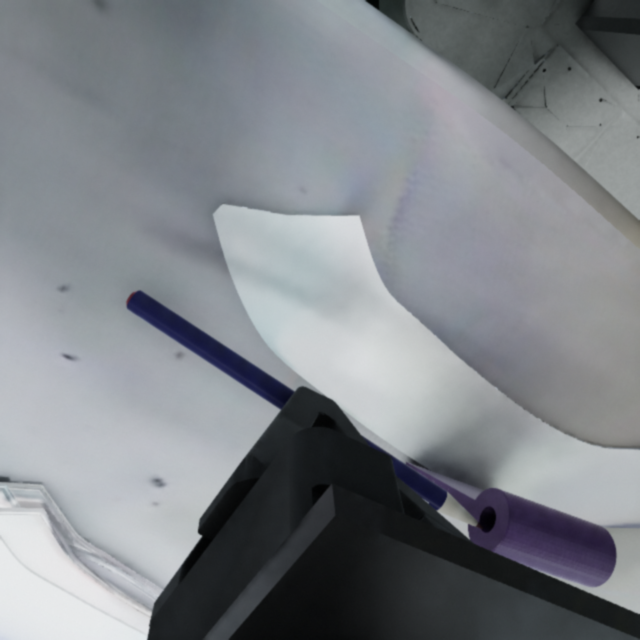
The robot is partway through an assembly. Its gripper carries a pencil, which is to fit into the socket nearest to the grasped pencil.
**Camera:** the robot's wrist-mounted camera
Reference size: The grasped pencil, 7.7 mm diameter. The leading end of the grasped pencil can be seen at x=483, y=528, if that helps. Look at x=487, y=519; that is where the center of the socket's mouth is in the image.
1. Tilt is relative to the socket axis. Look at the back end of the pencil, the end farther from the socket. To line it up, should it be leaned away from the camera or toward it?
Toward it
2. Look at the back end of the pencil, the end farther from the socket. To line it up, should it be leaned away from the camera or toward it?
Toward it
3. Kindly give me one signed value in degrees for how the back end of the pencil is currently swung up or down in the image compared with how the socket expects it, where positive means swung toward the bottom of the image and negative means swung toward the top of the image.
-13.7°
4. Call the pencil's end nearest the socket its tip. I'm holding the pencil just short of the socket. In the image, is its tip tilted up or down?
Down
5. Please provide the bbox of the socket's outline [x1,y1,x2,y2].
[479, 506, 495, 532]
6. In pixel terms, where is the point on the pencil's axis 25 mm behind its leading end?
x=422, y=488
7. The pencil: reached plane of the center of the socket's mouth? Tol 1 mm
yes
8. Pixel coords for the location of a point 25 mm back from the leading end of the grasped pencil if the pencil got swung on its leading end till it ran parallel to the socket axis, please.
x=420, y=507
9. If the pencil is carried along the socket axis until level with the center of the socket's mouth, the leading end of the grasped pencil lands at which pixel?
x=484, y=528
